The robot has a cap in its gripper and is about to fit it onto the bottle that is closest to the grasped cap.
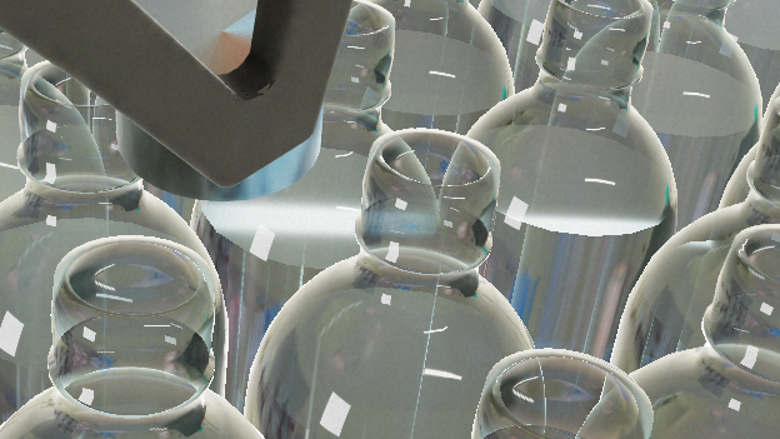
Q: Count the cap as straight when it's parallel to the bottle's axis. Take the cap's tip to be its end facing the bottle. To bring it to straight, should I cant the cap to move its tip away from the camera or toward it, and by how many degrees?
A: Tip toward the camera, 9°
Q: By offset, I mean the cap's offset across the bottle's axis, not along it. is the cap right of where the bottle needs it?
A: yes
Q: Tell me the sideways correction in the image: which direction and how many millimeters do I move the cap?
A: Left, 11.3 mm
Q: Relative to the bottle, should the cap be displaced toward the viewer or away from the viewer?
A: Away from the viewer
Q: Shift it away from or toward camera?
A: Away
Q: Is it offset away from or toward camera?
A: Toward
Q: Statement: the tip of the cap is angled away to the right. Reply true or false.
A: true
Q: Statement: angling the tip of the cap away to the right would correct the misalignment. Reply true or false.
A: false
